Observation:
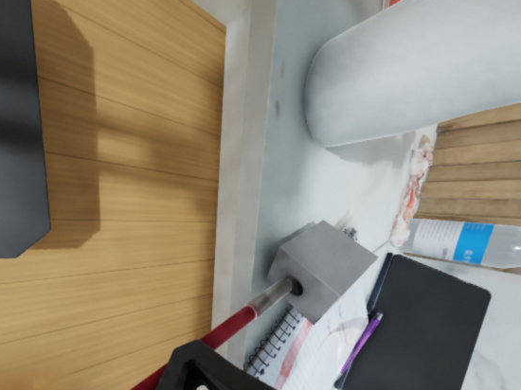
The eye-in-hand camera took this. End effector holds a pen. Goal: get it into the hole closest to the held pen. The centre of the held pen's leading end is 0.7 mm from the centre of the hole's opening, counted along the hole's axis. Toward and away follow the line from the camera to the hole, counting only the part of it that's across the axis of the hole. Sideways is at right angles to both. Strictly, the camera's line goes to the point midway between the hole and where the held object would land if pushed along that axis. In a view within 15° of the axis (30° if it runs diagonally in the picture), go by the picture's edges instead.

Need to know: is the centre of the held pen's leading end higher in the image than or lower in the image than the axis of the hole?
higher

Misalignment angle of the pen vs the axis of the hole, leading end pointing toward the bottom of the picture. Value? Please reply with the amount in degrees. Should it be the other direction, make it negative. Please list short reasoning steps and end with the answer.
Leading end at (289, 282)
50 mm back along its center line: (240, 319)
If it were straight, that would be at (241, 319)
The difference has a component of 0.5 px toward the top of the picture
At about 1.6 px/mm, that's 0.5 / 1.6 = 0.3 mm
Its rear end leans asin(0.3 / 50) = 0° that way
Answer: 0

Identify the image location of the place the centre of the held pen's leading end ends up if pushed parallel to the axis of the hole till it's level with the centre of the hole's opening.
(290, 282)
